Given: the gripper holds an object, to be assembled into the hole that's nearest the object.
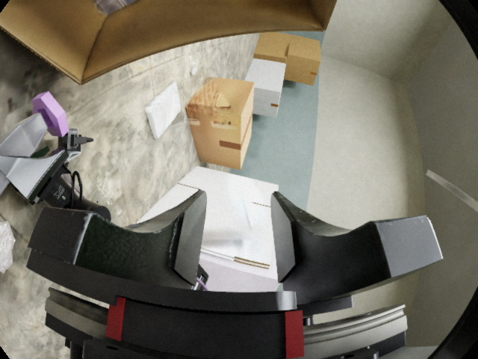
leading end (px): [41, 120]
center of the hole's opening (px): [46, 118]
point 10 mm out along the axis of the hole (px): [42, 122]
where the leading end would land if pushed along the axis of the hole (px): [45, 116]
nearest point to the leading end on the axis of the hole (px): [42, 122]

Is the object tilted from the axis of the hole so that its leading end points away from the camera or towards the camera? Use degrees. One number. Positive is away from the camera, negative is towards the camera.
+3

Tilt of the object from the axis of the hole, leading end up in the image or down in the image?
down

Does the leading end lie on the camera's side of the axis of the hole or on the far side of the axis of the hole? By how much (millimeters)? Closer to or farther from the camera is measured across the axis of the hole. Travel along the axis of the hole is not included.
Hard to tell from this view: probably between 7.0 mm to the camera's side and 16.0 mm to the far side. A closer look or another angle would help.

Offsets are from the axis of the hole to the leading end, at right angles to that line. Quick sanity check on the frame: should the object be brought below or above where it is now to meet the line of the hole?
Below
